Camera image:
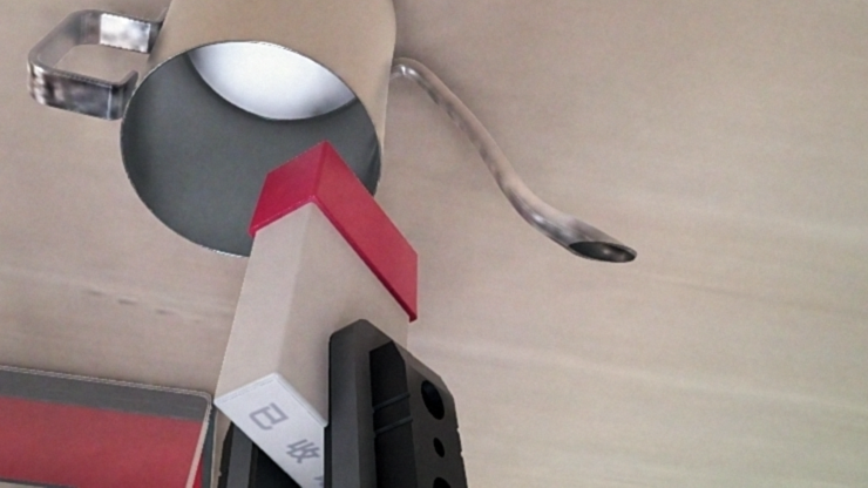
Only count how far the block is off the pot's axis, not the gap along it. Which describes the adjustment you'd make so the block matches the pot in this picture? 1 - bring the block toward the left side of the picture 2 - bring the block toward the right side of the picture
1
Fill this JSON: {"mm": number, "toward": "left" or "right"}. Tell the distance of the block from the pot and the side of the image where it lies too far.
{"mm": 24.1, "toward": "right"}
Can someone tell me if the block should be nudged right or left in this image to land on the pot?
It should be nudged left.
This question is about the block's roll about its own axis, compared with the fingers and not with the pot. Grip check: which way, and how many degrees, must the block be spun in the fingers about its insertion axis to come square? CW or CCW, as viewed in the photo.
CCW 3°
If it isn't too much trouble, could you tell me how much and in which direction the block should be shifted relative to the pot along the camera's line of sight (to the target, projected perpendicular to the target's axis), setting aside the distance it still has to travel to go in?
5.9 mm toward the camera
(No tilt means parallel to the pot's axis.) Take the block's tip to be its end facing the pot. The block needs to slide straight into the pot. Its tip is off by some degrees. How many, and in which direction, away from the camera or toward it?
2 degrees, away from the camera.
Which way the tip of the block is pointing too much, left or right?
It points too much to the right.
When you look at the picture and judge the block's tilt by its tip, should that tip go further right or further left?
The tip should go further left.
